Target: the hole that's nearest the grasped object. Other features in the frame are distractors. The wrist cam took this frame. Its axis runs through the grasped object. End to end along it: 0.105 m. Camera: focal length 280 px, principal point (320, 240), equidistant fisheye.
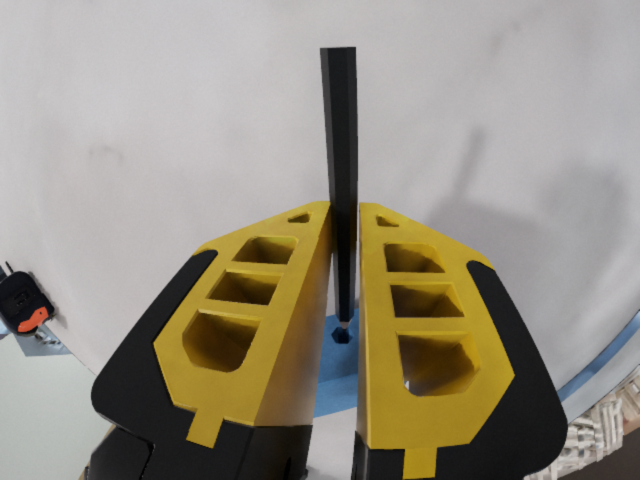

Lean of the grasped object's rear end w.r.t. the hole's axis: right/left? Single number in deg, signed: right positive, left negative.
0.8
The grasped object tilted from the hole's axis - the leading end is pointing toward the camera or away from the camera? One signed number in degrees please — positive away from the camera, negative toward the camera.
2.5
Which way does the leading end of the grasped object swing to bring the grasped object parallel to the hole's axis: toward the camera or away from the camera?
toward
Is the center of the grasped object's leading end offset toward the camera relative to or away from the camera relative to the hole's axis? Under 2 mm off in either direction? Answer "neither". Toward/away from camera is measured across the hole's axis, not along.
neither
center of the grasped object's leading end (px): (344, 331)
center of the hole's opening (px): (342, 335)
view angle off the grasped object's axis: 30.0°
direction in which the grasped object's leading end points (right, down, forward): [0.07, 0.75, 0.66]
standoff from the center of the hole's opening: 2.4 mm
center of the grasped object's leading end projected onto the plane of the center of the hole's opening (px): (344, 334)
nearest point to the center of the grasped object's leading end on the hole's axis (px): (342, 332)
